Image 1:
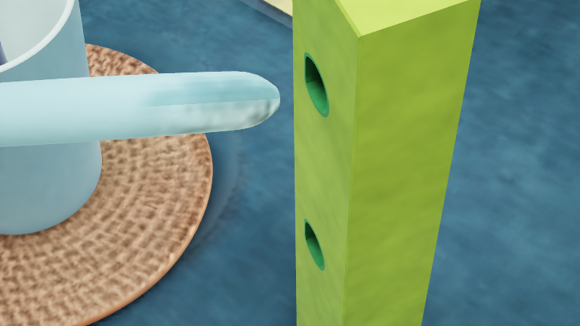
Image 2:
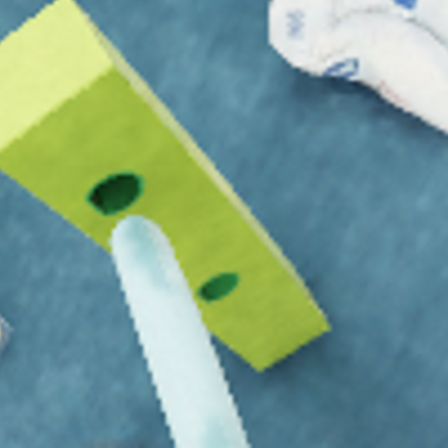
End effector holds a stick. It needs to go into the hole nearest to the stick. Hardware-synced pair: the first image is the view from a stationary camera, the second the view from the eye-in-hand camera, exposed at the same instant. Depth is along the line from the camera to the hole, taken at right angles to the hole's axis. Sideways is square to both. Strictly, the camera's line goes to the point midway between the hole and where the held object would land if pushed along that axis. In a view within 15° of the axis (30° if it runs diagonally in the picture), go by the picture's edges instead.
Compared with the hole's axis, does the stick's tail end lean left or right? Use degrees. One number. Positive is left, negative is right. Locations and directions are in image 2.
+4
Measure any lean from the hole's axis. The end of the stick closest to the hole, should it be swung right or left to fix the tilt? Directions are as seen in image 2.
It should be swung left.
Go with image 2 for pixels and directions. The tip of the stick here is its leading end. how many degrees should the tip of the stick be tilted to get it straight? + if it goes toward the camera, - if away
+22°
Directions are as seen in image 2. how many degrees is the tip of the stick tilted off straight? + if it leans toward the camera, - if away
-22°
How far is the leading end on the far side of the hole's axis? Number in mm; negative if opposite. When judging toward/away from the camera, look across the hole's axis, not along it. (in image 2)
0
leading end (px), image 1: (273, 98)
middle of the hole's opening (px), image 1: (314, 84)
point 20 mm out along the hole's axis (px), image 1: (242, 109)
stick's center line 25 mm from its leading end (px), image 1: (184, 103)
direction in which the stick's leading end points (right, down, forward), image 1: [0.85, -0.08, 0.52]
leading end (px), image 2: (131, 226)
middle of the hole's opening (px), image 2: (115, 194)
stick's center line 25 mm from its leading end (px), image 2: (152, 283)
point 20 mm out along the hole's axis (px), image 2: (145, 250)
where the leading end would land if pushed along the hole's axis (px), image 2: (114, 195)
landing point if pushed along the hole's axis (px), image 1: (314, 84)
